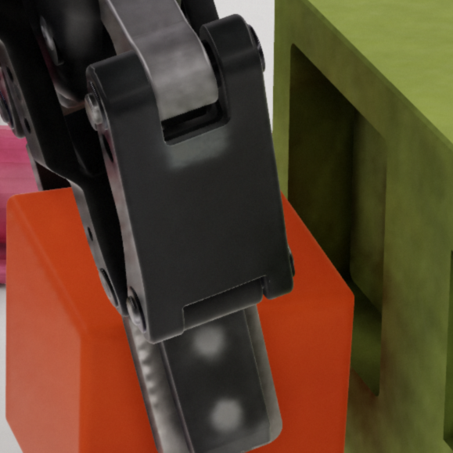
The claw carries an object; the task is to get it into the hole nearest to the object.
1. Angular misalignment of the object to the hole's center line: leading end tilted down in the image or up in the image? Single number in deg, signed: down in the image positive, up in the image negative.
-1
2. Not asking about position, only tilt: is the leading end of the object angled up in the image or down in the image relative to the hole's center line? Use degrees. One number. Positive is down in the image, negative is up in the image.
-1
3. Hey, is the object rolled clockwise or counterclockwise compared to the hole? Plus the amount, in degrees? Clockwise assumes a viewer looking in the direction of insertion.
clockwise, 6°
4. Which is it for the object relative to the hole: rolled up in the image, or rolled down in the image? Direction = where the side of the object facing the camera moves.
down
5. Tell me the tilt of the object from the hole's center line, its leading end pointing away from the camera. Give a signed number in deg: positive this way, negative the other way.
0
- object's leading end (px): (302, 339)
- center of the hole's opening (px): (334, 216)
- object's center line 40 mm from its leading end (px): (93, 372)
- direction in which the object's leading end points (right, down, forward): [0.93, -0.13, 0.35]
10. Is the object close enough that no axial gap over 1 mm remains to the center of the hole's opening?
no
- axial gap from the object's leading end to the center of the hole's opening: 8.9 mm
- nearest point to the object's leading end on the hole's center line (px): (288, 222)
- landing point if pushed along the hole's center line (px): (347, 333)
